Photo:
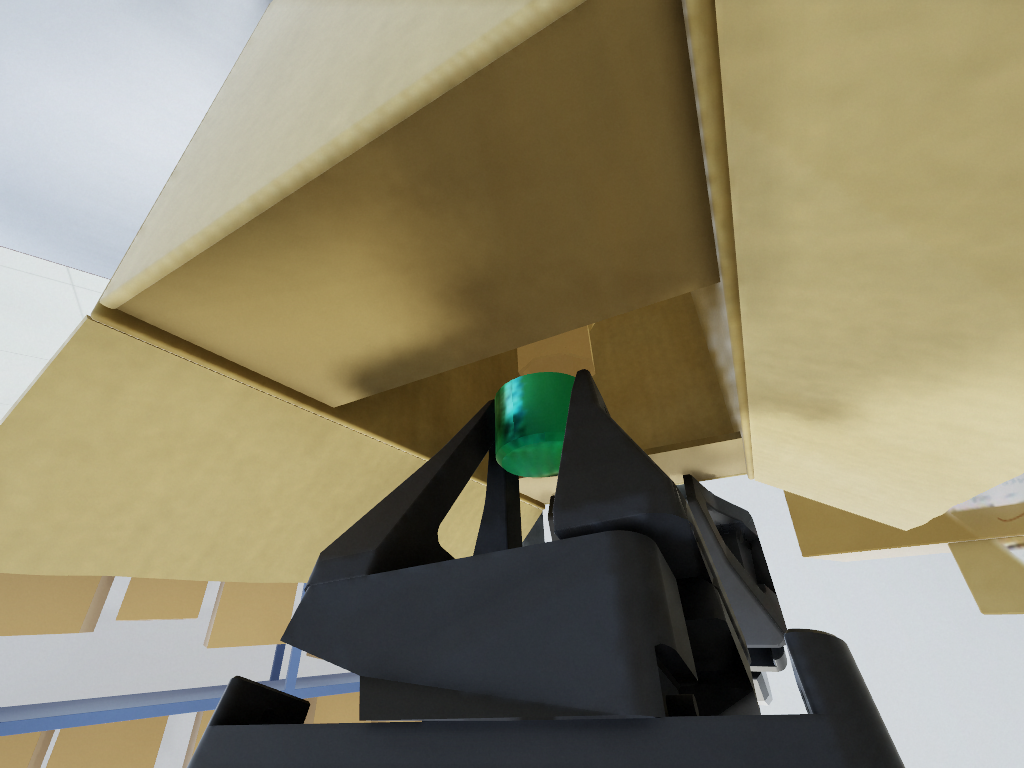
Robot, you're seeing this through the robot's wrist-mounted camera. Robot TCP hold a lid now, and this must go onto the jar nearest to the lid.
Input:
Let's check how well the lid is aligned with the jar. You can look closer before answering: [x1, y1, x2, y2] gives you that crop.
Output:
[430, 320, 620, 510]
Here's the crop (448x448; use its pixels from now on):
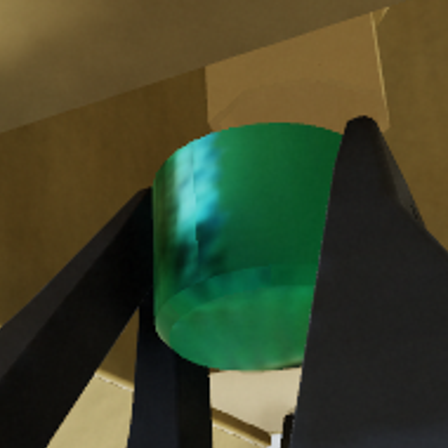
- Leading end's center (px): (262, 185)
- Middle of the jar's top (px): (300, 125)
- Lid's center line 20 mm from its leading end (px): (276, 311)
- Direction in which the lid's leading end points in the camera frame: [-0.06, -0.82, 0.56]
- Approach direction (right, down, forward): [-0.03, -0.88, 0.48]
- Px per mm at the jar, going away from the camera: 3.4
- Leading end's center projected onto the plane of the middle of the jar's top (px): (258, 139)

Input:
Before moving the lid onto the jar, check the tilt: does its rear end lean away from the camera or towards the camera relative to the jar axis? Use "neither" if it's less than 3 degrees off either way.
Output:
Towards

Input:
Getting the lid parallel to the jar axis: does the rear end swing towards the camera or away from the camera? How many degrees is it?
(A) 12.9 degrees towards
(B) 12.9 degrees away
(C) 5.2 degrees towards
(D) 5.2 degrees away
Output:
D

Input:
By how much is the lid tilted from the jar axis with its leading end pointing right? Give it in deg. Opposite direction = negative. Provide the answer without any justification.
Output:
-2.1

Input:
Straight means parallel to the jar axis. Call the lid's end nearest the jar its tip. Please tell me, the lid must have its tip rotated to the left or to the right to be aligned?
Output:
To the right.

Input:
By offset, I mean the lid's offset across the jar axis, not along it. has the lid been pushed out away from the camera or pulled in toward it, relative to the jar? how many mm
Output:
pushed out away from the camera, 3.1 mm
